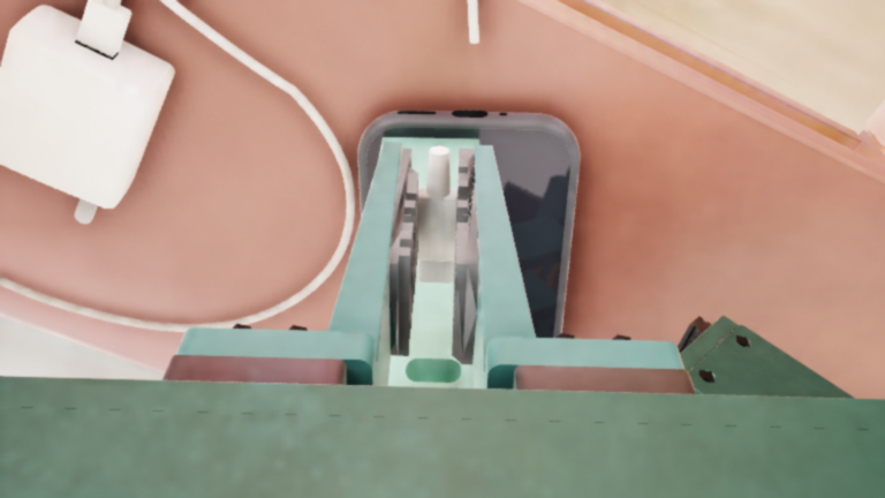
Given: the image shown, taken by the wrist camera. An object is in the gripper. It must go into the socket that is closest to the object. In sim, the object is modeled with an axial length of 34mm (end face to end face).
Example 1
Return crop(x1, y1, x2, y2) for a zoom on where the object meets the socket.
crop(210, 80, 550, 420)
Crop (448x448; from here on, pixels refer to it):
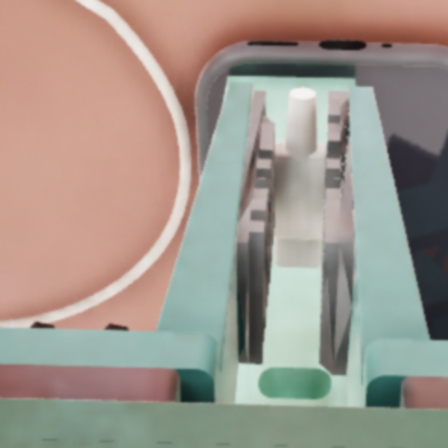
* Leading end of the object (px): (297, 264)
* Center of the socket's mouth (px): (294, 383)
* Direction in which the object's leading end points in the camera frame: [-0.03, 0.85, 0.53]
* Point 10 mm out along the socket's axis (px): (295, 342)
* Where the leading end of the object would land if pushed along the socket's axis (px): (297, 352)

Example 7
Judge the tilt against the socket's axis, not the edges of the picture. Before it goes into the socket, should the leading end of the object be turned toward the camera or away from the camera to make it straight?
away

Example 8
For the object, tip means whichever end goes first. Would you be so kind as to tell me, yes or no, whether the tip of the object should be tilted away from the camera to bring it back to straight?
Yes

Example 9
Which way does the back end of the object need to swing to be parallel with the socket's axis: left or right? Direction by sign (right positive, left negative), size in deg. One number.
-1.3

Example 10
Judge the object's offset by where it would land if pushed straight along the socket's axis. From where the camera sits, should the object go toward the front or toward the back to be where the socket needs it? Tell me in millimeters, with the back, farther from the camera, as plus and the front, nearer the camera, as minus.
-9 mm

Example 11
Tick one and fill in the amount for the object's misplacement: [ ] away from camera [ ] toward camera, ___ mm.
Away from camera, 9 mm
